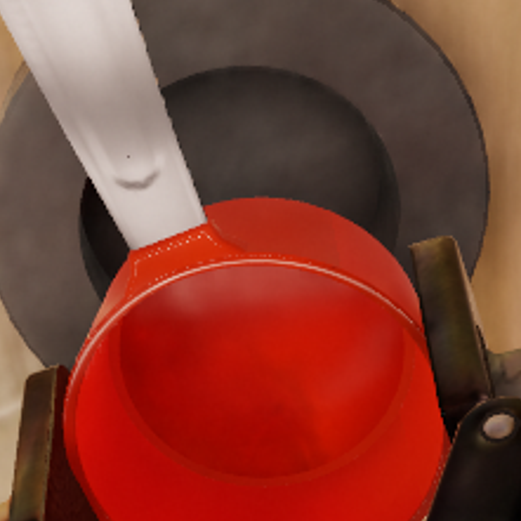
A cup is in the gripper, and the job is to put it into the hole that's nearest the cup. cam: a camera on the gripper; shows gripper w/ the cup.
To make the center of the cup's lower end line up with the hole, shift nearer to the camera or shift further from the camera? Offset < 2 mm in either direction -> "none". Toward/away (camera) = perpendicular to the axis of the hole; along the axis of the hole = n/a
Nearer
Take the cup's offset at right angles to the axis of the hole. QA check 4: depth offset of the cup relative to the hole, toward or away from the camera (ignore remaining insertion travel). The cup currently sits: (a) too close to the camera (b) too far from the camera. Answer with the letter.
b
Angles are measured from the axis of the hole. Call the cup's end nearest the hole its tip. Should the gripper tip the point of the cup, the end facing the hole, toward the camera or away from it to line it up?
Toward the camera
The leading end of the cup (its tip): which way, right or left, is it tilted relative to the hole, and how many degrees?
Right, 8°
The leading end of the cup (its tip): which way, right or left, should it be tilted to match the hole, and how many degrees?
Left, 8°
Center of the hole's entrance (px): [241, 228]
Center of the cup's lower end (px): [260, 352]
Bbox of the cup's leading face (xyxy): [99, 195, 424, 489]
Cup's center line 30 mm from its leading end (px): [257, 433]
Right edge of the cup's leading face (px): [421, 312]
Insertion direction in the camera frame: [-0.10, -0.50, 0.86]
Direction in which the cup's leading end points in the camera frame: [0.05, -0.45, 0.89]
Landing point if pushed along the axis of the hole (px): [241, 284]
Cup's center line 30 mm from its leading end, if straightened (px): [286, 441]
